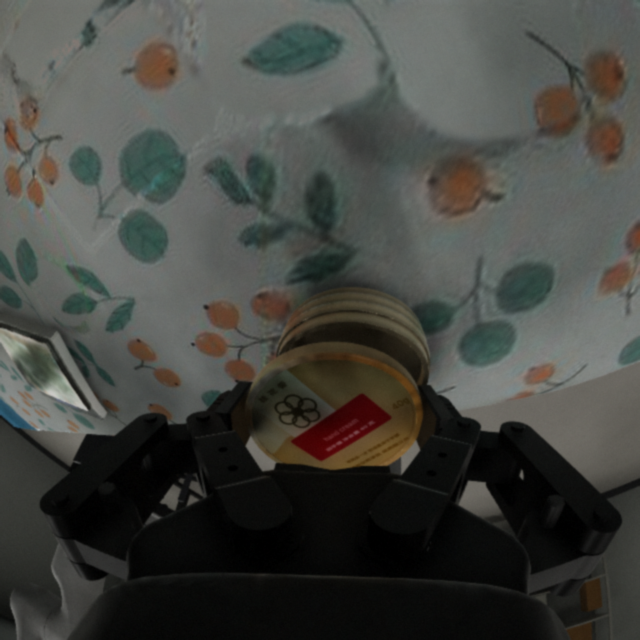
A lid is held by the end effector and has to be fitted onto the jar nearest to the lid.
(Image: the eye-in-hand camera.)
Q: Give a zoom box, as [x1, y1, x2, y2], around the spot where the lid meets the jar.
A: [200, 230, 560, 590]
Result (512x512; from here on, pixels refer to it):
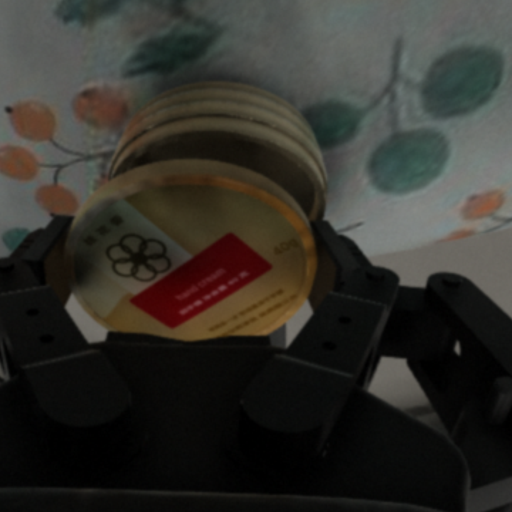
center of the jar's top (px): [215, 213]
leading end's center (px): [190, 264]
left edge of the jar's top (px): [107, 203]
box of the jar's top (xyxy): [107, 131, 325, 270]
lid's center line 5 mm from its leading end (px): [190, 275]
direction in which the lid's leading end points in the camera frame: [0.05, -0.46, 0.89]
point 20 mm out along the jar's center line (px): [211, 265]
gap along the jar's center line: 19.8 mm
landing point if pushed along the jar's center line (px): [196, 213]
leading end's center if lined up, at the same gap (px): [211, 264]
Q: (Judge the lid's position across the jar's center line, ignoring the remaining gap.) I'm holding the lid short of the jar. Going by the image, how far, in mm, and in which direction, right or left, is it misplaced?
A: 6.4 mm, left
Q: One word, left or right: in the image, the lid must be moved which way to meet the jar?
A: right
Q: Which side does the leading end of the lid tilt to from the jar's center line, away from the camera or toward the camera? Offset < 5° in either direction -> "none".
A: away
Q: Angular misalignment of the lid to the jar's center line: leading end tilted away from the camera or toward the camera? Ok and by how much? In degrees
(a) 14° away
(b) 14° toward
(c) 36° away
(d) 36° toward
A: a
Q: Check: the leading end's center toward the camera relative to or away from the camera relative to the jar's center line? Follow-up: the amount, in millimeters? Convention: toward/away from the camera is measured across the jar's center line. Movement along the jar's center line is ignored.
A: away, 0.9 mm
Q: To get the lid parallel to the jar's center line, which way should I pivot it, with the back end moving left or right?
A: left
